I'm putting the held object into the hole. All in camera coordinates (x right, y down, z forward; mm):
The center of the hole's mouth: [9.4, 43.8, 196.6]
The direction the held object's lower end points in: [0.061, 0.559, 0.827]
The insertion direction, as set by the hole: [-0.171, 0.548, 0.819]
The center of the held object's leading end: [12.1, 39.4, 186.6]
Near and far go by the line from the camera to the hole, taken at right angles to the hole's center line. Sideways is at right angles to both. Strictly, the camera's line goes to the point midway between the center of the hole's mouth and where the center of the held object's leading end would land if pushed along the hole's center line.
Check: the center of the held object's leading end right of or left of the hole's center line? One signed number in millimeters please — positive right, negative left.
1.7

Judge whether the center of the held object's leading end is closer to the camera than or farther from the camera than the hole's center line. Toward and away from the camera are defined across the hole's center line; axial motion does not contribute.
Closer

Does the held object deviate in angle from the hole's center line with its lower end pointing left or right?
Right
